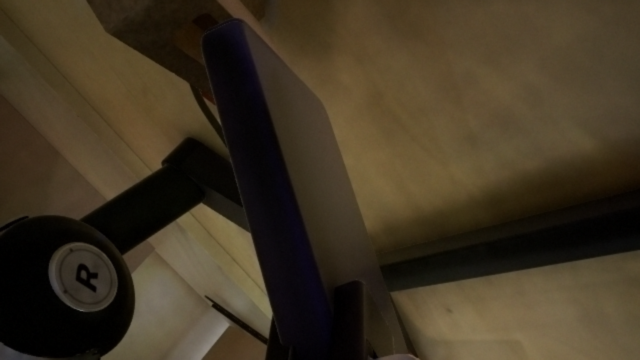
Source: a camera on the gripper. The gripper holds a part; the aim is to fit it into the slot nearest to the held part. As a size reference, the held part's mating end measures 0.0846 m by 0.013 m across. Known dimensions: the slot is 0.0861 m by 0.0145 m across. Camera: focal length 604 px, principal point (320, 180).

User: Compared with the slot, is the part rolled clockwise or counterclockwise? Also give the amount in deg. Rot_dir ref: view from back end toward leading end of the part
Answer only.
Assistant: Counterclockwise, 1°
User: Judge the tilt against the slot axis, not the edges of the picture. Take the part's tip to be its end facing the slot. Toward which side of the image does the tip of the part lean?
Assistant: Right
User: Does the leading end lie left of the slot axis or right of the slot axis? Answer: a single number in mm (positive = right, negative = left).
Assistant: 8.9
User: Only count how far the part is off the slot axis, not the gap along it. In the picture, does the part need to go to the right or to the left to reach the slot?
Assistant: It needs to go to the left.
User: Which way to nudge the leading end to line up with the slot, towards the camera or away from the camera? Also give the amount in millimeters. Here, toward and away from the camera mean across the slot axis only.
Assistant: Away, 23.5 mm
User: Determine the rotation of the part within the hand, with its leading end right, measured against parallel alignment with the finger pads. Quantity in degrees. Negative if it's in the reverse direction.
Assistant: 1
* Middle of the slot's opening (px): (239, 68)
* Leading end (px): (270, 68)
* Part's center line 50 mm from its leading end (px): (316, 213)
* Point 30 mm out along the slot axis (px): (282, 132)
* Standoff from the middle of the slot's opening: 18.0 mm
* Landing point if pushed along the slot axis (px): (241, 26)
